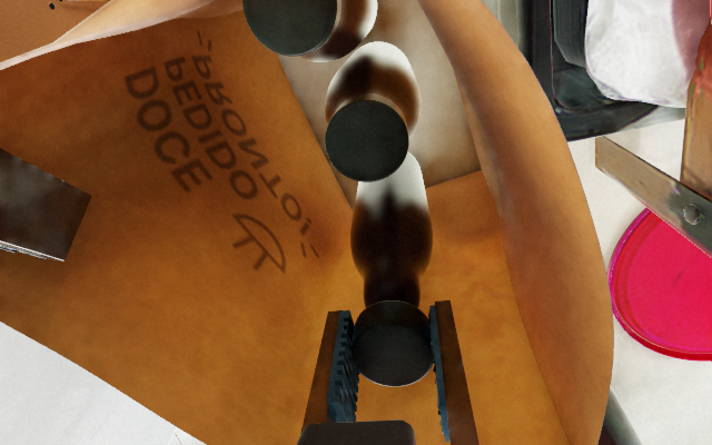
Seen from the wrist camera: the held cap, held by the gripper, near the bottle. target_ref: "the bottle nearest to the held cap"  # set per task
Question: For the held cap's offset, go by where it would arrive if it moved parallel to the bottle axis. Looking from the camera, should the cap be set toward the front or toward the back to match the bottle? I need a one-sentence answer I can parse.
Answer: It should be set toward the back.
